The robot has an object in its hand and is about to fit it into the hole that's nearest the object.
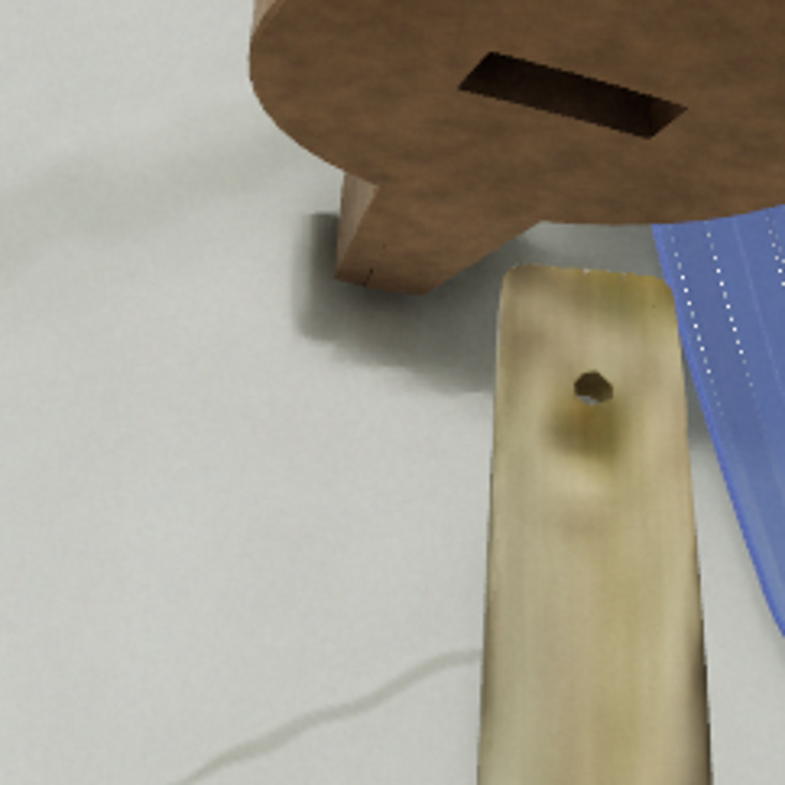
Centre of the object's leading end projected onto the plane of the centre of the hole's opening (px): (593, 128)
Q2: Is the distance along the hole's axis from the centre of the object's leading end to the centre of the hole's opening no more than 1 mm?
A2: No
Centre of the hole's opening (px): (573, 96)
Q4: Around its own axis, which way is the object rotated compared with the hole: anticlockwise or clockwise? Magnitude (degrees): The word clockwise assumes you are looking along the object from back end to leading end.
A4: Anticlockwise, 17 deg
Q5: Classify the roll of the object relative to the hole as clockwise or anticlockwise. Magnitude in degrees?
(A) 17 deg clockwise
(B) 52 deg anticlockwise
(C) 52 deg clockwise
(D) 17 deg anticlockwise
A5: D
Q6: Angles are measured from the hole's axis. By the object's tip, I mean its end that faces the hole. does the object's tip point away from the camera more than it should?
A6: yes
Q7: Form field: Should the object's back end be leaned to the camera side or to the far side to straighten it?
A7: The back end should be leaned 11° to the far side.
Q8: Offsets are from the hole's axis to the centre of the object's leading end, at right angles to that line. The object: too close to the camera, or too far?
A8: Too far
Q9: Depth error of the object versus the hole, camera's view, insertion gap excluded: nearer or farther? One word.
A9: farther
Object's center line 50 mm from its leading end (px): (579, 616)
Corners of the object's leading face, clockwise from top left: (511, 257), (670, 277), (660, 302), (505, 283)
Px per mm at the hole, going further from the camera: 3.8
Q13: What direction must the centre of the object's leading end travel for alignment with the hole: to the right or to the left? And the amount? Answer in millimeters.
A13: Left, 2.8 mm
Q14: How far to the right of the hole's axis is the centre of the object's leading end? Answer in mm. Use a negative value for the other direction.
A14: +2.8
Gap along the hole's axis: 24.1 mm
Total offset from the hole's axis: 8.9 mm
